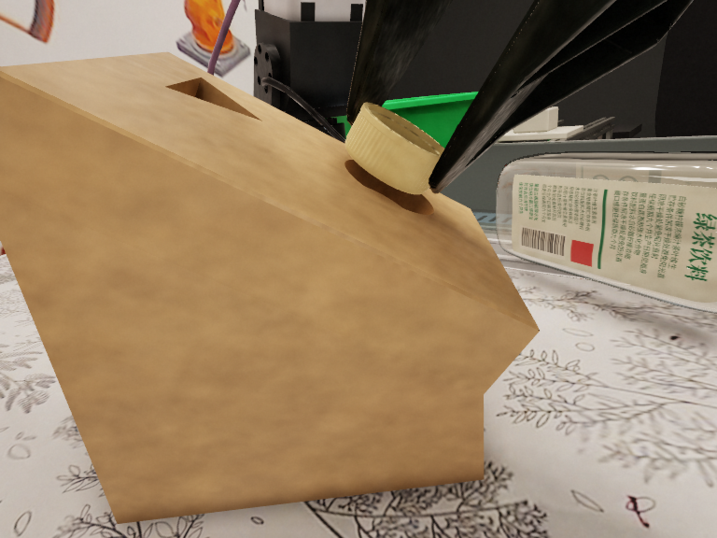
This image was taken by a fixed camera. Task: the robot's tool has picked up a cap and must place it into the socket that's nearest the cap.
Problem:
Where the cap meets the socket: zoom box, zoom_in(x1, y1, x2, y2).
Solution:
zoom_in(300, 80, 480, 260)
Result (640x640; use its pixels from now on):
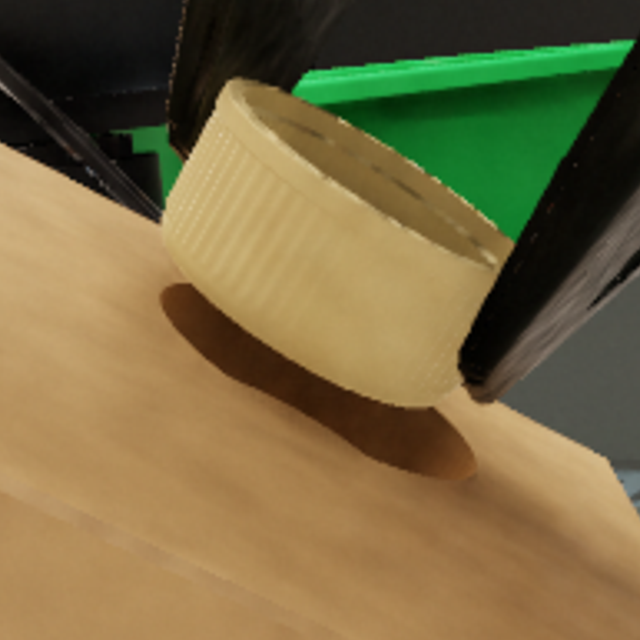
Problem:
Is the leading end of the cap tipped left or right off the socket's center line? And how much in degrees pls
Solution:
2.8° left
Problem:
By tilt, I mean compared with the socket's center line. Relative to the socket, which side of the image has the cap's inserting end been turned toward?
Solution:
Left
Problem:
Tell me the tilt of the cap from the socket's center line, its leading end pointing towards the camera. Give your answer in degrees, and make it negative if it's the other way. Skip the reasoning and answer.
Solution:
-2.2
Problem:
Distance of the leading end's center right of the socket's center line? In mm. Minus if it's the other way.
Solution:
-4.2
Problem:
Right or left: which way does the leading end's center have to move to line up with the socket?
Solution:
right
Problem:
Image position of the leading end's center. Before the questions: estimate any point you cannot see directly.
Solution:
x=301, y=314
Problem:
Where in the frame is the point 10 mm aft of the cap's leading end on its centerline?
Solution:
x=362, y=214
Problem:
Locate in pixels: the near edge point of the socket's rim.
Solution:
x=299, y=423
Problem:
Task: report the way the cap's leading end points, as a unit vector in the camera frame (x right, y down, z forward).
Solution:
[-0.49, 0.74, 0.46]
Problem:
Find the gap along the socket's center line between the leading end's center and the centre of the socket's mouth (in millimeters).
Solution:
4.0
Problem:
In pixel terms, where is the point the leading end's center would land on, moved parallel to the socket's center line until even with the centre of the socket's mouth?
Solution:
x=280, y=354
